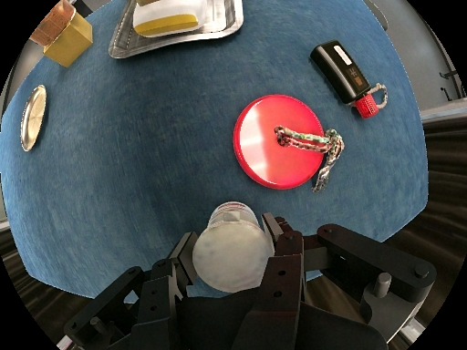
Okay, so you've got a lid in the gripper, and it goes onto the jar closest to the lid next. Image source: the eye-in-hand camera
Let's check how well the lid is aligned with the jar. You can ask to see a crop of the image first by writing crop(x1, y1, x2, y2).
crop(180, 180, 290, 290)
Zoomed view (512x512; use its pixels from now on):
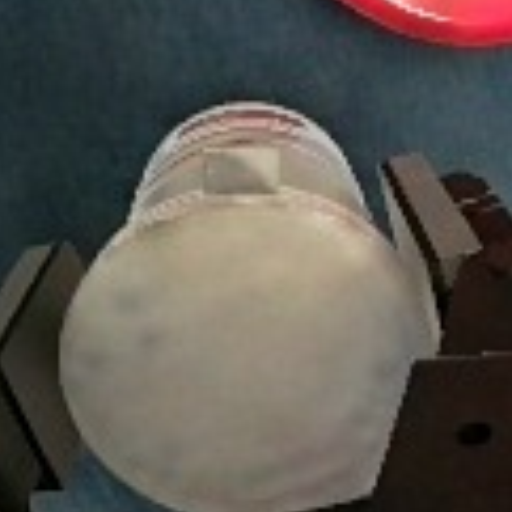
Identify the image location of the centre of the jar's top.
[251, 286]
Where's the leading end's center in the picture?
[250, 350]
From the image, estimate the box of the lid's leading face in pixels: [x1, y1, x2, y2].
[75, 183, 427, 487]
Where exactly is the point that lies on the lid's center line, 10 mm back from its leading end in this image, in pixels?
[247, 382]
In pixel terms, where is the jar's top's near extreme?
[247, 154]
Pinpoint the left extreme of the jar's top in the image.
[112, 287]
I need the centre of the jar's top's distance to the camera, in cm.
14.0 cm
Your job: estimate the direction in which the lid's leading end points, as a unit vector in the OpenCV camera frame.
[0.04, 0.00, 1.00]
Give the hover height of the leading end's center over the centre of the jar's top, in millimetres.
23.9 mm
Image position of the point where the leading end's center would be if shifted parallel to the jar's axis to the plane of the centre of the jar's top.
[248, 281]
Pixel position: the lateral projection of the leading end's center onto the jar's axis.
[253, 355]
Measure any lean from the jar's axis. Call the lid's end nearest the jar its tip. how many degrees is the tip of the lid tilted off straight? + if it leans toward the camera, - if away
-4°
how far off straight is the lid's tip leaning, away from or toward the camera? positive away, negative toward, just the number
+4°
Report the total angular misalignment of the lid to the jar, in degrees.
5°
